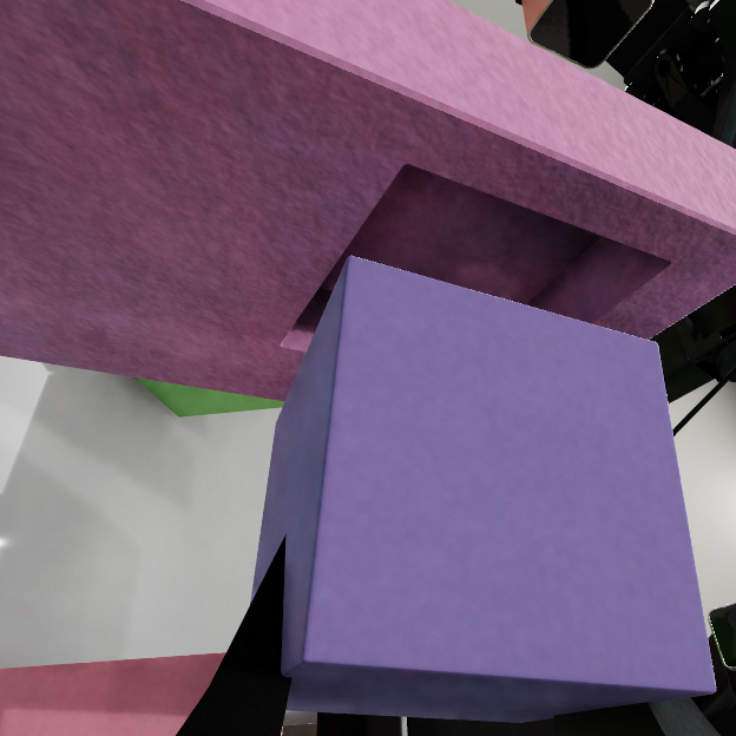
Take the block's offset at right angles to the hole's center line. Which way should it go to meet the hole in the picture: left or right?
Right
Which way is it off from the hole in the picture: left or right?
Left
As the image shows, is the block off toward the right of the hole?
No
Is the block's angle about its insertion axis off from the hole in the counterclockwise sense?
Yes.
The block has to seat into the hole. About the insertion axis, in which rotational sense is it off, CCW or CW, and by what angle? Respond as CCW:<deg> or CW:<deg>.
CCW:8
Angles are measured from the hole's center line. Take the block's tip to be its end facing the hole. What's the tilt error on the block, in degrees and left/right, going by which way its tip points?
5° right
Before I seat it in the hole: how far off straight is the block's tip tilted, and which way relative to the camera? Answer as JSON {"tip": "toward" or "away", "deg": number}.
{"tip": "away", "deg": 5}
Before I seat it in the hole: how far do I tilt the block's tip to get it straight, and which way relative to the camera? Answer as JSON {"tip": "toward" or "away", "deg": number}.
{"tip": "toward", "deg": 5}
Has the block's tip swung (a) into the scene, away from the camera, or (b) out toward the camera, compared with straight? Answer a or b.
a
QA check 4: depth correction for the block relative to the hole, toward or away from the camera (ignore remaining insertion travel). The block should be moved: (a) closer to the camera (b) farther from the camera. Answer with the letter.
b
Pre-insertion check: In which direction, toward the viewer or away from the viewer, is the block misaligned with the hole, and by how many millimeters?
Toward the viewer, 5 mm
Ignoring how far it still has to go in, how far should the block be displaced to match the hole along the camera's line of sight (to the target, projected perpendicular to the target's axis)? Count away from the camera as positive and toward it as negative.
+5 mm
